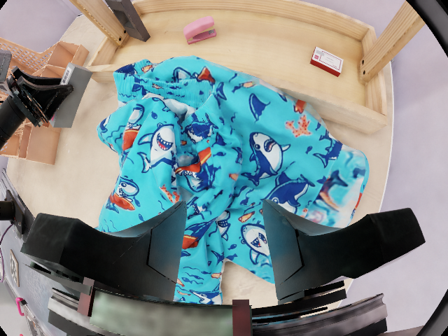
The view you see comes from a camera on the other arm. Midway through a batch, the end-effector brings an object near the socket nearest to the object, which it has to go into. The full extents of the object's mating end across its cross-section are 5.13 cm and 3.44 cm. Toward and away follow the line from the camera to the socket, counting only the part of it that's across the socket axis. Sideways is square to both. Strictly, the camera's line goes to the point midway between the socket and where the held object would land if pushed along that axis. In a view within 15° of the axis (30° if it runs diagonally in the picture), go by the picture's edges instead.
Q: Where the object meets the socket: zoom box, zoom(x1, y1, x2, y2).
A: zoom(0, 0, 200, 200)
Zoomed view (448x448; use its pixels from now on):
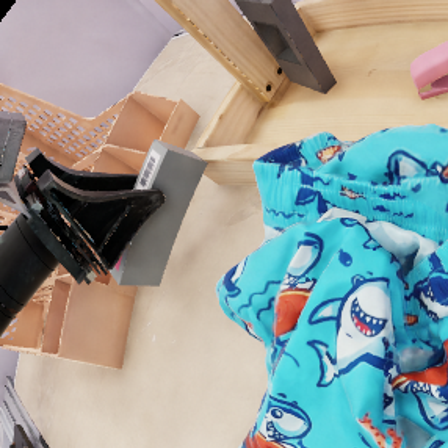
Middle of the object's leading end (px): (181, 150)
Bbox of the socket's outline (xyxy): [253, 21, 300, 64]
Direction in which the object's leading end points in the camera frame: [0.56, -0.80, -0.21]
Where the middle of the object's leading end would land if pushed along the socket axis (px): (274, 43)
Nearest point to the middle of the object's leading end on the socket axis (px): (182, 151)
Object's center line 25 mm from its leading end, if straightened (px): (164, 174)
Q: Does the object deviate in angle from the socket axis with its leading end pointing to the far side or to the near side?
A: Near side
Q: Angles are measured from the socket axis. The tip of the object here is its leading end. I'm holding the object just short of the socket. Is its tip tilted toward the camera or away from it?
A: Toward the camera.
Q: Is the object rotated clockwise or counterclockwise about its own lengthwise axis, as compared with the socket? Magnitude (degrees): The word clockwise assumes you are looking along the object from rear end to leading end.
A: 0°
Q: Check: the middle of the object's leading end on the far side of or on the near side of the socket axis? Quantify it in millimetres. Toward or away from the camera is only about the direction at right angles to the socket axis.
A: Can't tell exactly from this view: somewhere between 6.0 mm to the near side and 12.0 mm to the far side. I'd look again from closer, or from another side.
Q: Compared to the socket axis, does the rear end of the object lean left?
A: No
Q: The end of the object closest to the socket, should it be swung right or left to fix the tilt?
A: It should be swung right.
